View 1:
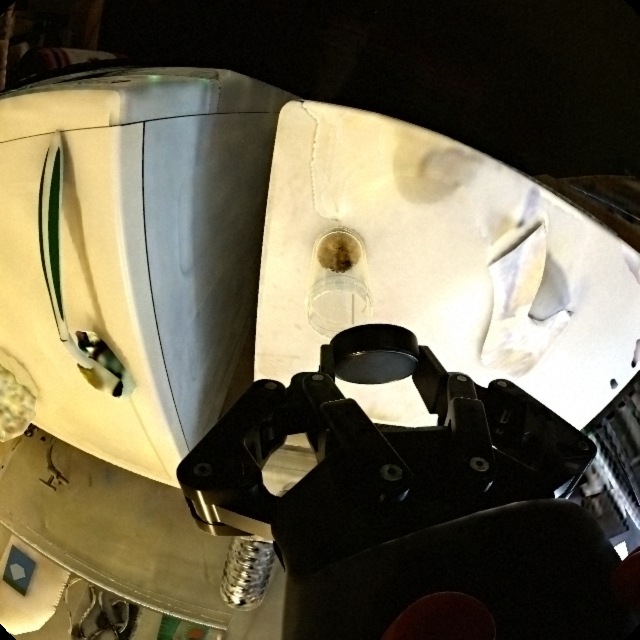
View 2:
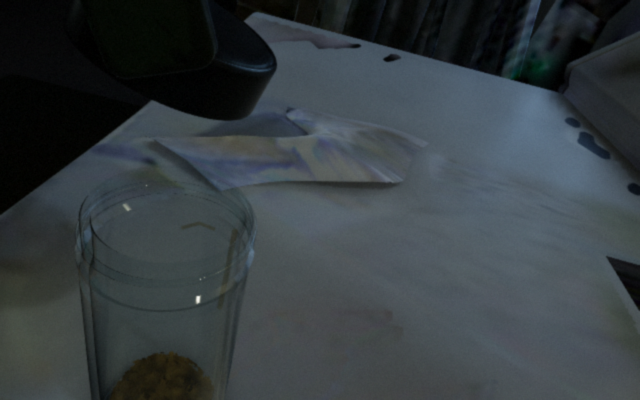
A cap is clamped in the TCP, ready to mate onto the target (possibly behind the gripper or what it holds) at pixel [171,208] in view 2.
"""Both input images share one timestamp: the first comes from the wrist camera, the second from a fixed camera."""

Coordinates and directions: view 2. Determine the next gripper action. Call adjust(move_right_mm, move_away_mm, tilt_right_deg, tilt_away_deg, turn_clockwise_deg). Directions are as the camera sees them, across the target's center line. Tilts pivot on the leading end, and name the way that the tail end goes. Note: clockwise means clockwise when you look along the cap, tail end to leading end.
adjust(1.6, -20.8, -20, 2, 0)
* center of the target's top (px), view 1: (338, 316)
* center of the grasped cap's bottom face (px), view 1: (373, 346)
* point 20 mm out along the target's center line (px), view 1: (338, 336)
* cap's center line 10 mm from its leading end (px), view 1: (374, 362)
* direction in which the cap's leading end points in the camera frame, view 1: [0.03, -0.85, 0.52]
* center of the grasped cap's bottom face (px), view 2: (168, 62)
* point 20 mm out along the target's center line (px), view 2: (173, 144)
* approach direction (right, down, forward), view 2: [-0.21, 0.79, 0.57]
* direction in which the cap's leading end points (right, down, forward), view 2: [-0.53, 0.72, 0.44]
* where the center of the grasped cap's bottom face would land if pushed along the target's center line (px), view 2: (166, 165)
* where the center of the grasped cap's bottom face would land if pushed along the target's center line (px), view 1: (370, 311)
